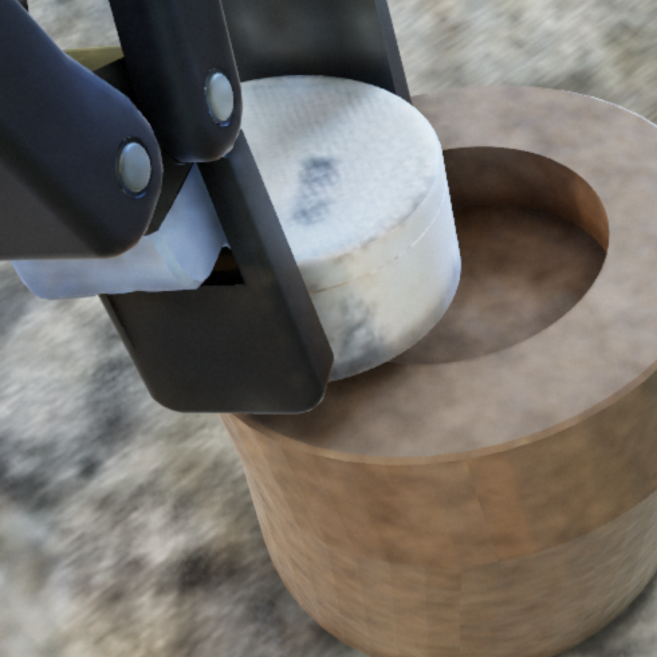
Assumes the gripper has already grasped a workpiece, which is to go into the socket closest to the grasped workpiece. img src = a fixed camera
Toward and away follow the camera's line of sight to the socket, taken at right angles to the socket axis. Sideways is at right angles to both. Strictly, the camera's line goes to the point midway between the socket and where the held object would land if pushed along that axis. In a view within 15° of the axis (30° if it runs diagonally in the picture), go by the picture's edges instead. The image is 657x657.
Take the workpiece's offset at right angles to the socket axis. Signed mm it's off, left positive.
19.7 mm

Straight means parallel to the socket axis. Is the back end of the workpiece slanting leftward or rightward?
It slants rightward.

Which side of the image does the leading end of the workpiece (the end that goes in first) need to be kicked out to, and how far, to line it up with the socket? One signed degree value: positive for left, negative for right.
-6.2°
